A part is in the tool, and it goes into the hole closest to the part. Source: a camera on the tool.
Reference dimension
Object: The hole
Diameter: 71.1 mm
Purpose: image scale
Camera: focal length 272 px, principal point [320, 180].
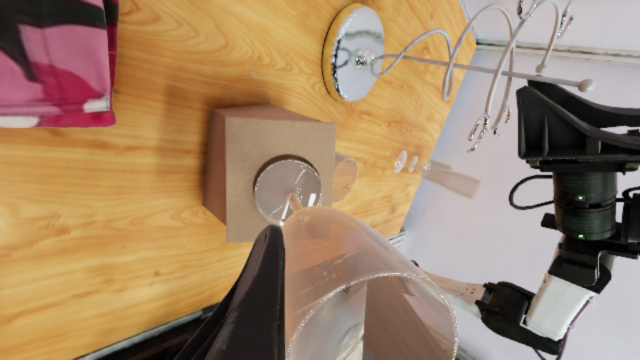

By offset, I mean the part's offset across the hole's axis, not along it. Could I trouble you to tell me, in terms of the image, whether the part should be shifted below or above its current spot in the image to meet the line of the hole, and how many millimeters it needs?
Above, 4.3 mm
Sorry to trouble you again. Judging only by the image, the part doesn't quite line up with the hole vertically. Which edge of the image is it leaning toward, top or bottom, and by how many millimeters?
Bottom, 4.3 mm
